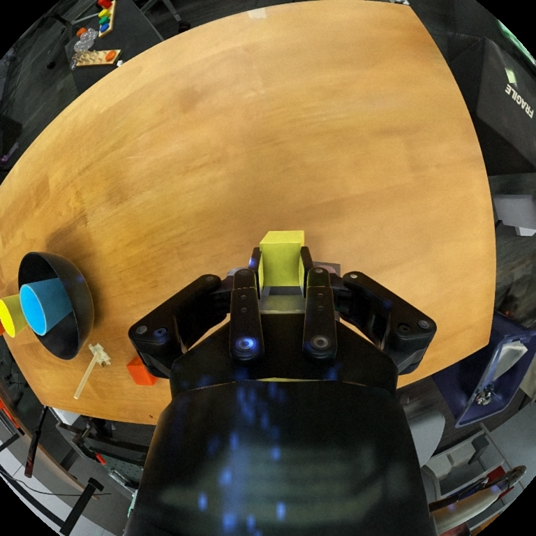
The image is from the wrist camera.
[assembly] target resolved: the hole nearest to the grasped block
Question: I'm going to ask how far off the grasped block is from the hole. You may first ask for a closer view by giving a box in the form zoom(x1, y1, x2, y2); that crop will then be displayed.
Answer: zoom(230, 220, 330, 320)
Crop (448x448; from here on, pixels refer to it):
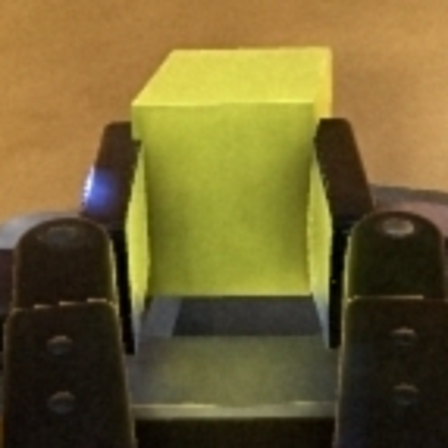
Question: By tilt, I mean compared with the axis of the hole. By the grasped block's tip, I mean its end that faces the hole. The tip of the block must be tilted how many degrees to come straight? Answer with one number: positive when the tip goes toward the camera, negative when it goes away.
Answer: -18°
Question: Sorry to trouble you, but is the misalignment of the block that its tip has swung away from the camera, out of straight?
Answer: No
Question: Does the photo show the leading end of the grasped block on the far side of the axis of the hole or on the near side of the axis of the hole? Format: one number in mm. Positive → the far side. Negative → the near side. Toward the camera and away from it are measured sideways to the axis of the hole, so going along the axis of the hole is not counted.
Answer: 0
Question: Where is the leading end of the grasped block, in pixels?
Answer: (241, 256)
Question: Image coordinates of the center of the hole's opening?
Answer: (243, 271)
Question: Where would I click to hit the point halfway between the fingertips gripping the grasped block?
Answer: (229, 174)
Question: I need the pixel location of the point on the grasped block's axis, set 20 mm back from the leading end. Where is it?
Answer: (239, 151)
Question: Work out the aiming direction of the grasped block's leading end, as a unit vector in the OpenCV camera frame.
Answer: [0.05, 0.90, 0.44]
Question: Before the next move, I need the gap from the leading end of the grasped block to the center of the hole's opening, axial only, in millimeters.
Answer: 4
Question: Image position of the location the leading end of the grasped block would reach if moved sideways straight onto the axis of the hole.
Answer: (243, 257)
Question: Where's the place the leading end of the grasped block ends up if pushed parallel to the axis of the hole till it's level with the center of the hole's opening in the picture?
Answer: (242, 271)
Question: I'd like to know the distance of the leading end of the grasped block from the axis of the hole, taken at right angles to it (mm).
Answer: 0
